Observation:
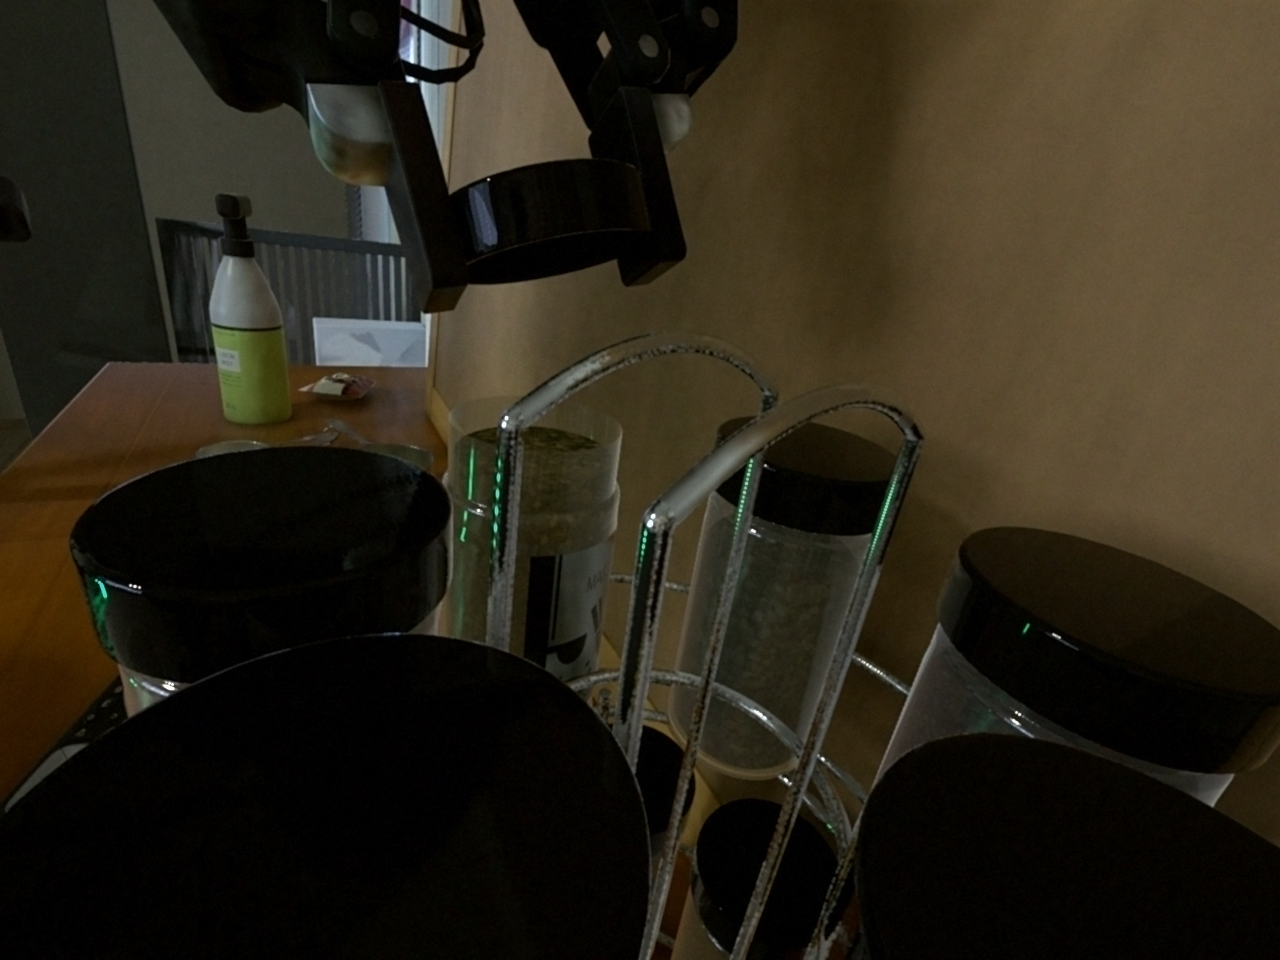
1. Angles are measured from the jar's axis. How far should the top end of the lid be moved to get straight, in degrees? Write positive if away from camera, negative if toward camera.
-14°
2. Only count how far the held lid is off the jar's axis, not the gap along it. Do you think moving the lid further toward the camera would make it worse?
No
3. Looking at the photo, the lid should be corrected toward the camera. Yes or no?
Yes
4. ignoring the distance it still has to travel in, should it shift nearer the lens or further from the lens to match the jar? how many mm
nearer the lens, 6.5 mm
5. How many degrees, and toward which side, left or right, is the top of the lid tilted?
18 degrees, left
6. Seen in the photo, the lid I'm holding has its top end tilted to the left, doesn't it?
Yes
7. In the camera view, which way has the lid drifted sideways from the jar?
To the right
